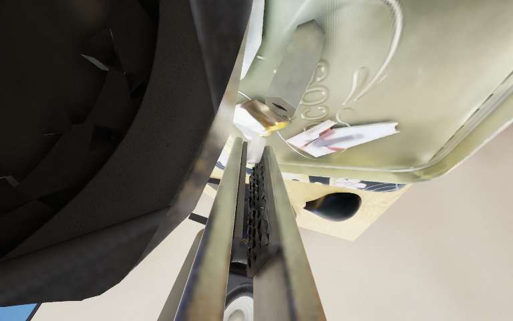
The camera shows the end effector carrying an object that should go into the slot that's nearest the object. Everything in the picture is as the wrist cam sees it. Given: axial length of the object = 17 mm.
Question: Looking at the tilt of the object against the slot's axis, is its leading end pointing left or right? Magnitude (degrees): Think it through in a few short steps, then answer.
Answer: Leading end at (260,136)
10 mm back along its center line: (255,152)
If it were straight, that would be at (251,154)
The difference has a component of 2.4 px right
At about 2.05 px/mm, that's 2.4 / 2.05 = 1.2 mm
Its tail end leans asin(1.2 / 10) = 7° that way, so its leading end points left
Final answer: 7° left
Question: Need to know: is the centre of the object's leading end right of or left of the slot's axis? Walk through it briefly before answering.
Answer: Leading end at (260,136), slot at (279,107)
Gap along the axis ≈ 16.5 mm
Pushed straight in, it lands at (274,107)
Its miss has a component of 4.9 px left
Scale that way ≈ 2.0 px/mm
Offset = 4.9 / 2.0 = 2.4 mm
Final answer: left
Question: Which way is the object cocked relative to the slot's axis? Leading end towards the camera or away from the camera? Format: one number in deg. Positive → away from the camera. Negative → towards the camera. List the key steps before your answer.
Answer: If it were straight, the object would be seen about 79° from end-on
It's seen about 50° from end-on
Its tail end leans 79 - 50 = 29° towards the camera, so its leading end points away from the camera
Final answer: 29
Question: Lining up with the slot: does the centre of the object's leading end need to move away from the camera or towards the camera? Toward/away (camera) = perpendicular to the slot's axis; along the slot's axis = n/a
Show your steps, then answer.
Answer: Leading end at (260,136), slot at (279,107)
Gap along the axis ≈ 16.5 mm
Pushed straight in, it lands at (274,107)
Its miss has a component of 2.7 px away from the camera
Scale that way ≈ 0.84 px/mm
Offset = 2.7 / 0.84 = 3.2 mm
Final answer: towards
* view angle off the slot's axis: 67°
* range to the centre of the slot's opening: 7.9 cm
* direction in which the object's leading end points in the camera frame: [0.25, -0.82, 0.51]
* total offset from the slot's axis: 4.0 mm
